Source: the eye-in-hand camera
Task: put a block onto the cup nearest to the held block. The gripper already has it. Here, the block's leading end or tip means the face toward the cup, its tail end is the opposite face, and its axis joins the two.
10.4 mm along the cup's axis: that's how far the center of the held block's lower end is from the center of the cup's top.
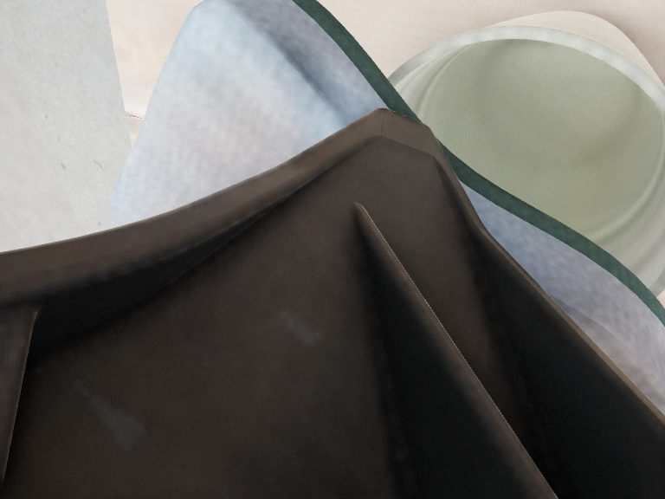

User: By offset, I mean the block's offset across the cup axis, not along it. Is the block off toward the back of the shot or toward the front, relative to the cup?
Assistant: Toward the back

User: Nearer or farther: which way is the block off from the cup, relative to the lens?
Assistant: Farther

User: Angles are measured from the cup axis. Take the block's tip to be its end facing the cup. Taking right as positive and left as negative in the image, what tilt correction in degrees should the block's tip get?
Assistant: 2.0°

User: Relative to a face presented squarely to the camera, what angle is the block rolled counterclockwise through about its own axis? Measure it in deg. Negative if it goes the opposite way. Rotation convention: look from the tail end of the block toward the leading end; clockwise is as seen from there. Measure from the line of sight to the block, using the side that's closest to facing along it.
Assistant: -12.9

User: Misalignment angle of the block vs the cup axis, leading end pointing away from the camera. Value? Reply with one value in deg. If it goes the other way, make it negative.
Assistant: -0.7

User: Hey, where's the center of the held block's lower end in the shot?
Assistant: [394, 245]

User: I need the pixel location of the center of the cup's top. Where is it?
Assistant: [501, 206]

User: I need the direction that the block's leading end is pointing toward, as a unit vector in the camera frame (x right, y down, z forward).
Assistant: [0.41, -0.53, 0.74]

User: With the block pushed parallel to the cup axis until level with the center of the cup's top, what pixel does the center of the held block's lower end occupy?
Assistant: [409, 224]
